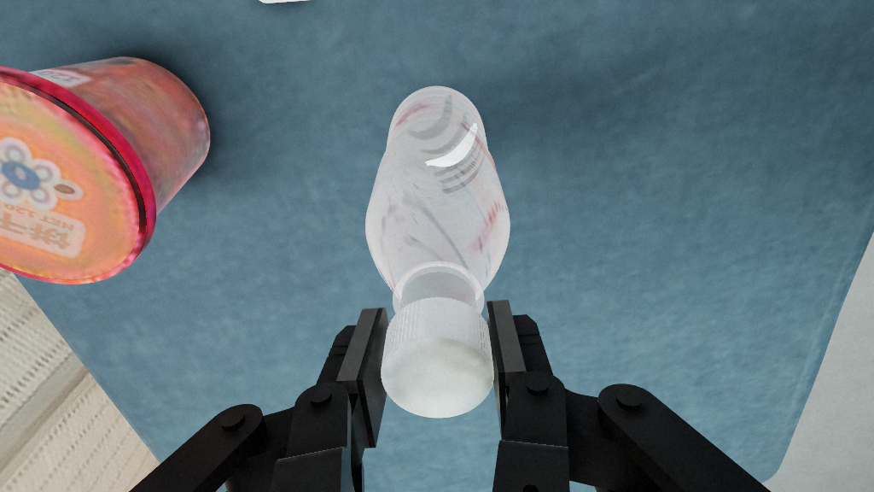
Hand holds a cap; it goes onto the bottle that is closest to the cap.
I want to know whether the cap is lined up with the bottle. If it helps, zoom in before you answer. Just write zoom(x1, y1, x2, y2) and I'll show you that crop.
zoom(340, 240, 520, 420)
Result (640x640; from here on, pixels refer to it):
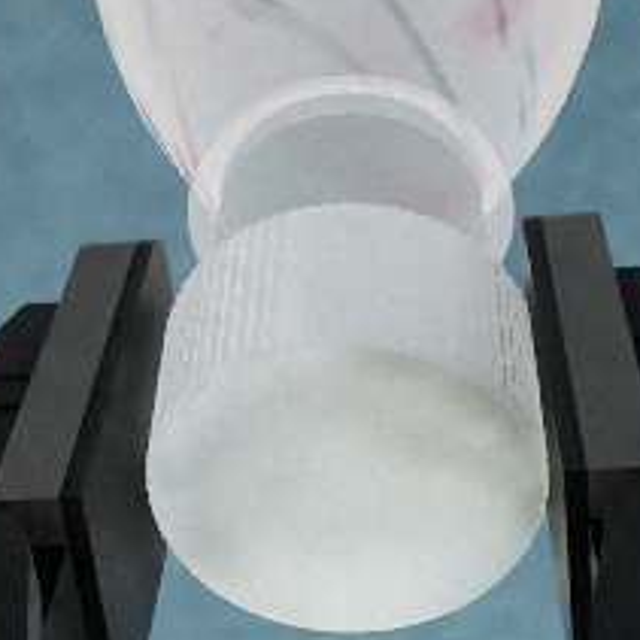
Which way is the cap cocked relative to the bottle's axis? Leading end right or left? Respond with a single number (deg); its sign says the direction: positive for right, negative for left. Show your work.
Leading end at (350, 351)
10 mm back along its center line: (348, 431)
If it were straight, that would be at (351, 434)
The difference has a component of 2.7 px left
At about 11.99 px/mm, that's 2.7 / 11.99 = 0.2 mm
Its back end leans asin(0.2 / 10) = 1° that way, so its leading end points right
Final answer: 1
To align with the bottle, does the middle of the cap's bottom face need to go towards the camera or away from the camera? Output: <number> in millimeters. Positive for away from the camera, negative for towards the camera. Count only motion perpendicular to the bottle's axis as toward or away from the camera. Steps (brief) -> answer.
Leading end at (350, 351), bottle at (350, 222)
Gap along the axis ≈ 18.1 mm
Pushed straight on, it lands at (349, 223)
Its miss has a component of 1.4 px away from the camera
Scale that way ≈ 8.06 px/mm
Offset = 1.4 / 8.06 = 0.2 mm
Final answer: -0.2
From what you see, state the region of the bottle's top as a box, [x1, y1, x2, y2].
[187, 87, 513, 344]
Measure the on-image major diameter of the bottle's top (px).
326 px
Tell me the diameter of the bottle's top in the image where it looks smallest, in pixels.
257 px
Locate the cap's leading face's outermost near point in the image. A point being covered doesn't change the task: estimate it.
(349, 199)
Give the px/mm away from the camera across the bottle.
8.1
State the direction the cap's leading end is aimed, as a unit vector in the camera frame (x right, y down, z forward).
[0.02, -0.49, 0.87]
